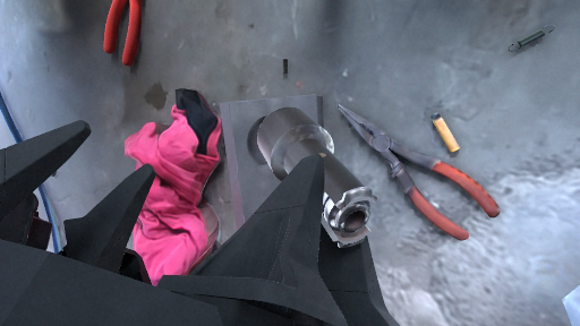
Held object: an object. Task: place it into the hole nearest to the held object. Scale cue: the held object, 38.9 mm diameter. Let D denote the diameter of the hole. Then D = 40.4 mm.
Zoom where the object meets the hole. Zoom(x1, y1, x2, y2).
zoom(160, 0, 460, 300)
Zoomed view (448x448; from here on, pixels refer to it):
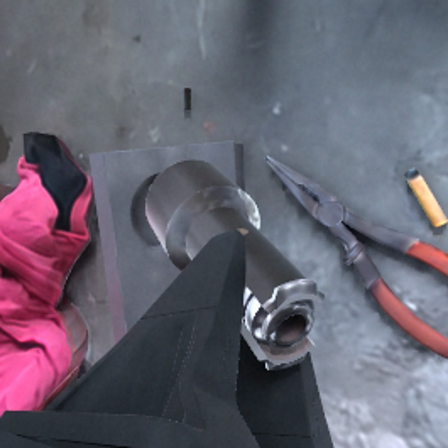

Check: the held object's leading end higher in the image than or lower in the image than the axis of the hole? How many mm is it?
Higher, 5.8 mm

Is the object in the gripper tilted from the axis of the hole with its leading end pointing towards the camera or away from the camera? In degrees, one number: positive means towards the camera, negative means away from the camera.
-11

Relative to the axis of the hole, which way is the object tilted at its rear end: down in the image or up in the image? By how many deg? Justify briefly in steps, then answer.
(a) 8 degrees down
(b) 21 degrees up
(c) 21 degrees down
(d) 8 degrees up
Leading end at (188,202)
50 mm back along its center line: (234,259)
If it were straight, that would be at (269,210)
The difference has a component of 52.5 px down in the image
At about 2.88 px/mm, that's 52.5 / 2.88 = 18.2 mm
Its rear end leans asin(18.2 / 50) = 21° that way, so its leading end points up in the image
=> c

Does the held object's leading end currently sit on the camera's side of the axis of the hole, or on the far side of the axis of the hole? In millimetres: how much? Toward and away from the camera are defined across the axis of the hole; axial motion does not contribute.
Camera's side, 11.7 mm

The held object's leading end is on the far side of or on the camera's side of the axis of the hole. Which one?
Camera's side

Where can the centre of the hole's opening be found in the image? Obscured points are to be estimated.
(165,211)

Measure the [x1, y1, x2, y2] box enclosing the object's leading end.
[145, 159, 228, 241]

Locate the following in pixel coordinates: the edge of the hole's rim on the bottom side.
(160,249)

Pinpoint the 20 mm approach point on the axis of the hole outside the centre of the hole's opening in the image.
(186,214)

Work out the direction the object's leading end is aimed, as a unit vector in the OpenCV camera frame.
[-0.33, -0.47, 0.82]

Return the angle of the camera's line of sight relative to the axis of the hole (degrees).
32 degrees

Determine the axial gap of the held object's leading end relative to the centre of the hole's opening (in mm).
37.4 mm

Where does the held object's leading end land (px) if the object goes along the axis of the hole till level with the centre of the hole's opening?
(146,197)
